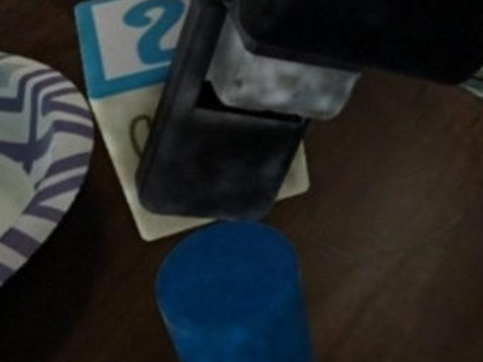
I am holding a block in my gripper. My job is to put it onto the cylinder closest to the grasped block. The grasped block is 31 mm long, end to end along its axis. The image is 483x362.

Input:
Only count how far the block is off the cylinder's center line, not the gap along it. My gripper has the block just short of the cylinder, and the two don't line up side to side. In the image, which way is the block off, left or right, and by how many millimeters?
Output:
Right, 3 mm
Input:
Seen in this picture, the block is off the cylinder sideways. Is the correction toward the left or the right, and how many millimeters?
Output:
Toward the left, 3 mm
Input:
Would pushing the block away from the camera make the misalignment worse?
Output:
Yes
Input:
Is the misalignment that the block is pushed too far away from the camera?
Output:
Yes
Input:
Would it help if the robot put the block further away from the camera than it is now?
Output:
No
